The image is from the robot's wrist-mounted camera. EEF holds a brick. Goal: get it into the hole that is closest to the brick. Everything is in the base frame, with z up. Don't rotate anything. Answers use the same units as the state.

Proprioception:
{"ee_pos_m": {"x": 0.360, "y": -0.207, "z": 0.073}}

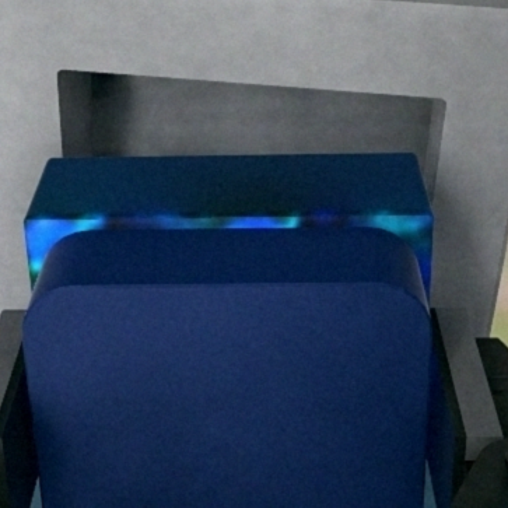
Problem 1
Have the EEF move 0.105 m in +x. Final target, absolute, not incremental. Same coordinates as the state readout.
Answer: {"x": 0.465, "y": -0.207, "z": 0.073}
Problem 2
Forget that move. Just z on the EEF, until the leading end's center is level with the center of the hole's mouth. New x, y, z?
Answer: {"x": 0.360, "y": -0.207, "z": 0.065}
